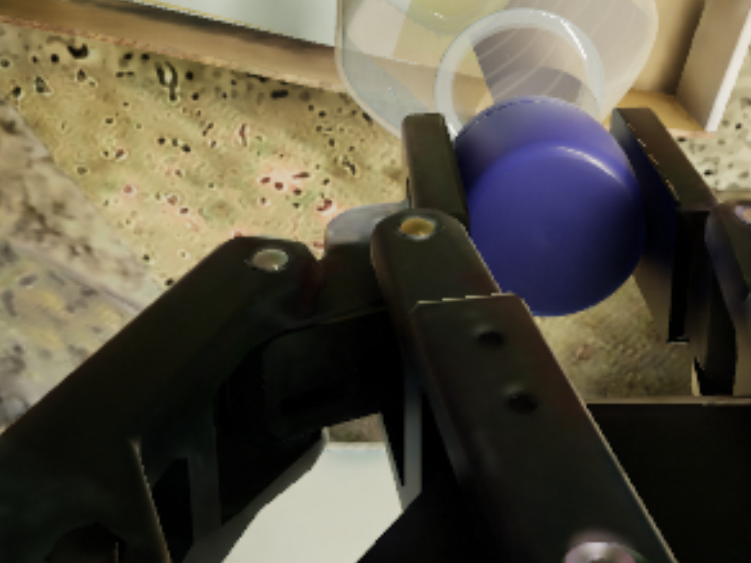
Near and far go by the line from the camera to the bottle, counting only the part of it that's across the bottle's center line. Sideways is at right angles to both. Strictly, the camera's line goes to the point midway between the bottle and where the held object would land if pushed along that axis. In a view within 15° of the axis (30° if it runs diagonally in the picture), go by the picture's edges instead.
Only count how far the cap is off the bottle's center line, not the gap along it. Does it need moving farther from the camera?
No.

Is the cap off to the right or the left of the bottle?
It's off to the left.

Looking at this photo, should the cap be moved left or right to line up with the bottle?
It should be moved right.

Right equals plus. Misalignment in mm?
-5 mm

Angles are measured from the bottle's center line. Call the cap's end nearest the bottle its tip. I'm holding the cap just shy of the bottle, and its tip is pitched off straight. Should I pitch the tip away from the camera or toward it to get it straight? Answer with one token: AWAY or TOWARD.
TOWARD

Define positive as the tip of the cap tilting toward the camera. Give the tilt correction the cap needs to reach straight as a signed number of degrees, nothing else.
2
